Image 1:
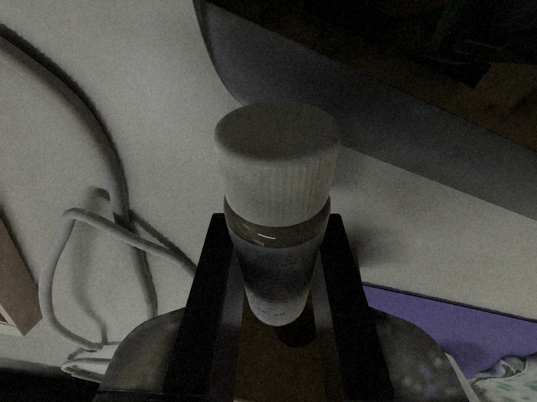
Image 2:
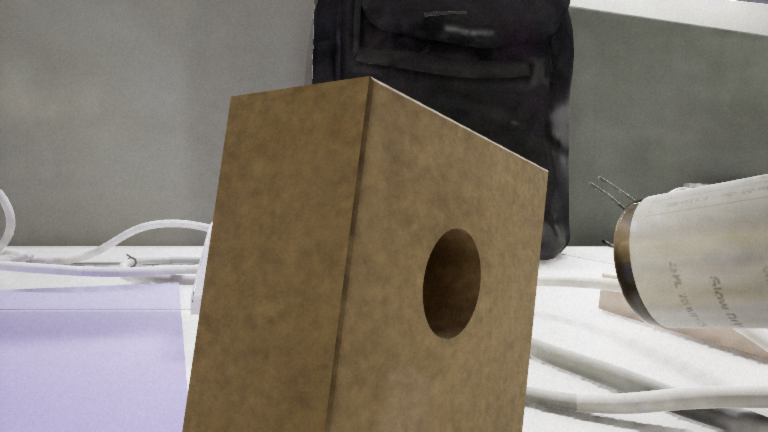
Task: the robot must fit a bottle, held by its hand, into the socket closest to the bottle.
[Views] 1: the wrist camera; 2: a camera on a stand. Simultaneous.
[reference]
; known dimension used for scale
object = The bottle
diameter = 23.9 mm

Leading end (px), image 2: [643, 262]
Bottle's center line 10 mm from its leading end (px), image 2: [700, 257]
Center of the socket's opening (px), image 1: [296, 321]
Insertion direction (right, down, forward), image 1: [0.25, 0.80, 0.54]
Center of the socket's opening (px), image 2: [454, 283]
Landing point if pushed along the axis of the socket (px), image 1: [294, 339]
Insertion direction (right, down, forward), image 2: [-0.78, -0.05, 0.62]
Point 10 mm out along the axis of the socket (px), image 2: [493, 289]
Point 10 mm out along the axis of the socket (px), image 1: [292, 312]
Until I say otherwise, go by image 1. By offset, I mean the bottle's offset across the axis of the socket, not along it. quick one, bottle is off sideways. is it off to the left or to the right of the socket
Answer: to the left
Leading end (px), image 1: [277, 296]
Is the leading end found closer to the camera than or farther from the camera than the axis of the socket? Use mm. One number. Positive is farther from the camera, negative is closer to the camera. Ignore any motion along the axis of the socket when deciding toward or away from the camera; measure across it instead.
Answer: -8.0
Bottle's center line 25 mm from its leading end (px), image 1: [276, 269]
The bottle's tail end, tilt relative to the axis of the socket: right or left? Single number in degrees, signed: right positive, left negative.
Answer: 8
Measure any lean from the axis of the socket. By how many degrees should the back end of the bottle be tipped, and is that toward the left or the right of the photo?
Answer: 8°, toward the left.
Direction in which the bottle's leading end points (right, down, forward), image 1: [0.03, 0.68, 0.73]
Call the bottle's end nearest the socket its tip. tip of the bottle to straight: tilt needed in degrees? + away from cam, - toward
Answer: -16°
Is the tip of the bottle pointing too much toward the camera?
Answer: No
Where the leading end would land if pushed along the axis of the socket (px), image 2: [458, 244]
